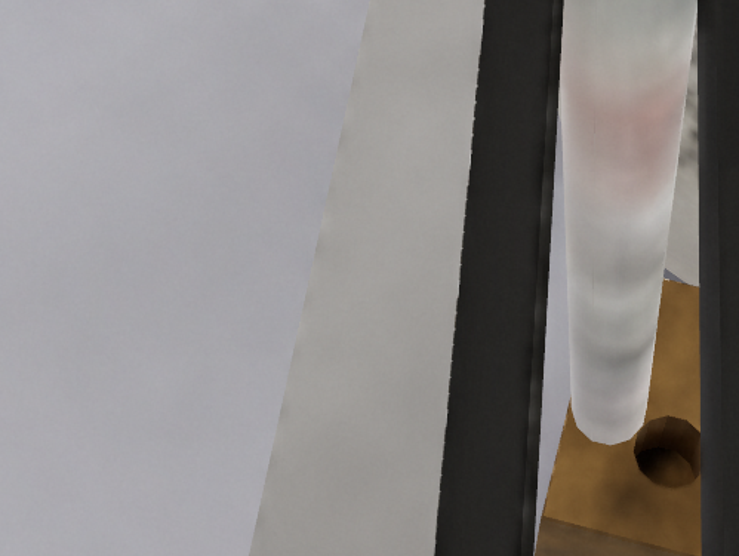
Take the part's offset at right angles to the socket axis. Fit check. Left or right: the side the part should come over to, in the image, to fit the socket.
Right

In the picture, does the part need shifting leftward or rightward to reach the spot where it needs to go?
It needs shifting rightward.

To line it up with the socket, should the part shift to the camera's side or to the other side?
the other side

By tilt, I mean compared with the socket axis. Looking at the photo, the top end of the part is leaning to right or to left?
left

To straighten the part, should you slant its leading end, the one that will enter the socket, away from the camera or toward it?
toward

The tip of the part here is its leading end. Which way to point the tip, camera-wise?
Toward the camera.

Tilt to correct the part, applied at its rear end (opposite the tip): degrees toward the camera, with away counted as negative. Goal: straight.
-8.6°
